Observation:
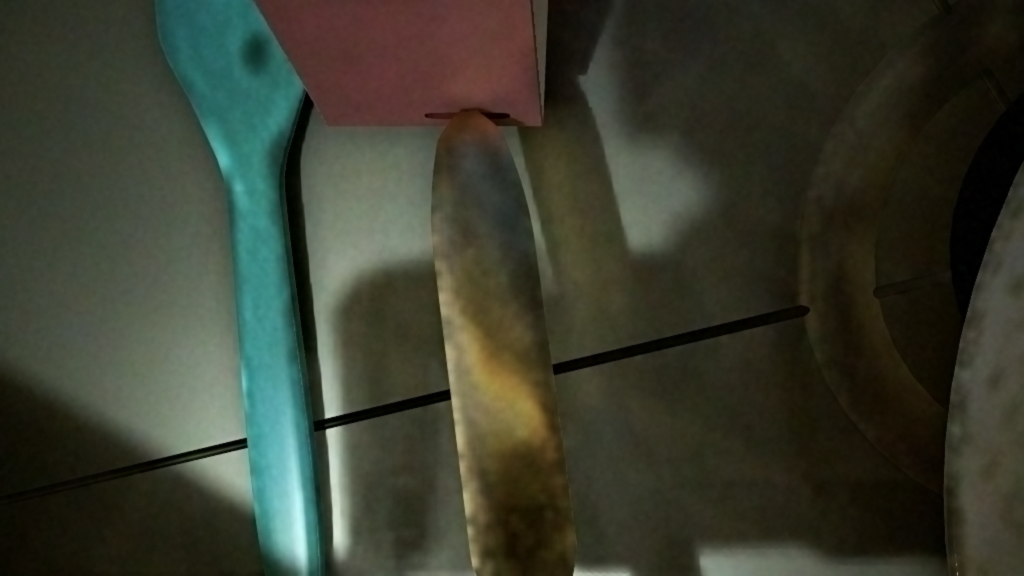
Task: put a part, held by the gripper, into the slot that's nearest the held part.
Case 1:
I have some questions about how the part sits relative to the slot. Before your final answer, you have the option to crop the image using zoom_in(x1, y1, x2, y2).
zoom_in(260, 20, 710, 470)
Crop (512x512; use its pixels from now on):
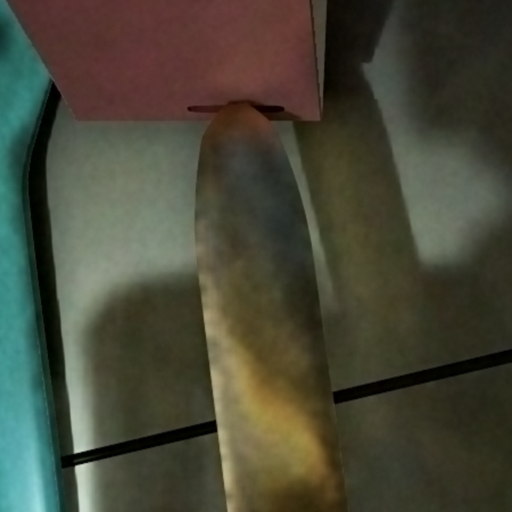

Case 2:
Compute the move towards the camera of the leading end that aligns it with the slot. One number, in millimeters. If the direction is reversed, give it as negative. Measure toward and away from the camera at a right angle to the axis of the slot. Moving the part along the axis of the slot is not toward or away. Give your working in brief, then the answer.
Leading end at (235, 104), slot at (235, 109)
Gap along the axis ≈ 1.1 mm
Pushed straight in, it lands at (235, 98)
Its miss has a component of 10.4 px closer to the camera
Scale that way ≈ 3.32 px/mm
Offset = 10.4 / 3.32 = 3.1 mm
Answer: -3.1

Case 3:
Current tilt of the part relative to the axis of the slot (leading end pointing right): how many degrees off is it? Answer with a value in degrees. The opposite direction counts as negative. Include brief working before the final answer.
Leading end at (235, 104)
50 mm back along its center line: (272, 423)
If it were straight, that would be at (211, 419)
The difference has a component of 63.5 px right
At about 6.91 px/mm, that's 63.5 / 6.91 = 9.2 mm
Its back end leans asin(9.2 / 50) = 11° that way, so its leading end points left
Answer: -11

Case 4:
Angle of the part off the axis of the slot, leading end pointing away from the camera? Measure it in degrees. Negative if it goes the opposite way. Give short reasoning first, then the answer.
If it were straight, the part would be seen about 59° from end-on
It's seen about 70° from end-on
Its back end leans 70 - 59 = 11° farther from the camera, so its leading end points closer to the camera
Answer: -11
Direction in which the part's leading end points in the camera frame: [-0.12, -0.99, 0.12]
